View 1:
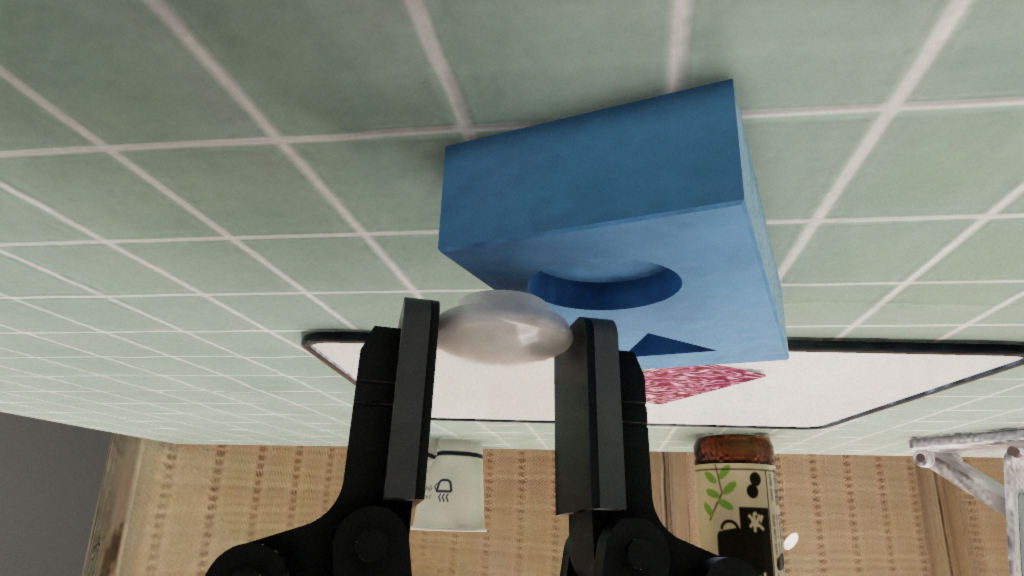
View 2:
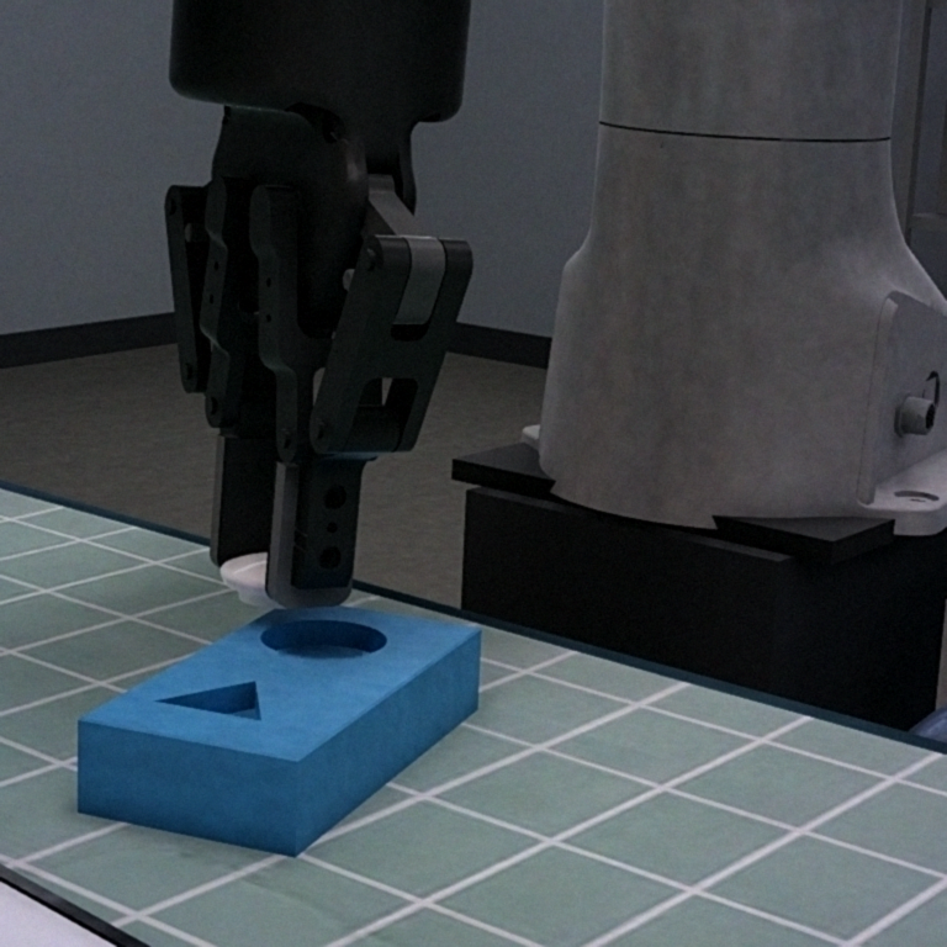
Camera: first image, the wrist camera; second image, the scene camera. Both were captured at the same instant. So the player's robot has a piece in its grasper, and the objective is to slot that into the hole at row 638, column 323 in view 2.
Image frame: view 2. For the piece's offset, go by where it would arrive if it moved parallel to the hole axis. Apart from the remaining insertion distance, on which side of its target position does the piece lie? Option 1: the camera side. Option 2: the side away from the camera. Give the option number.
2
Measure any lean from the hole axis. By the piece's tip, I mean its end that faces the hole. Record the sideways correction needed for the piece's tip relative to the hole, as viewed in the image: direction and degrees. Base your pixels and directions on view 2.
Right, 2°
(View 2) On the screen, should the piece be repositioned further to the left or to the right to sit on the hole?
It should be repositioned further to the right.
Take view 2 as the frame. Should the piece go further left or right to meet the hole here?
right
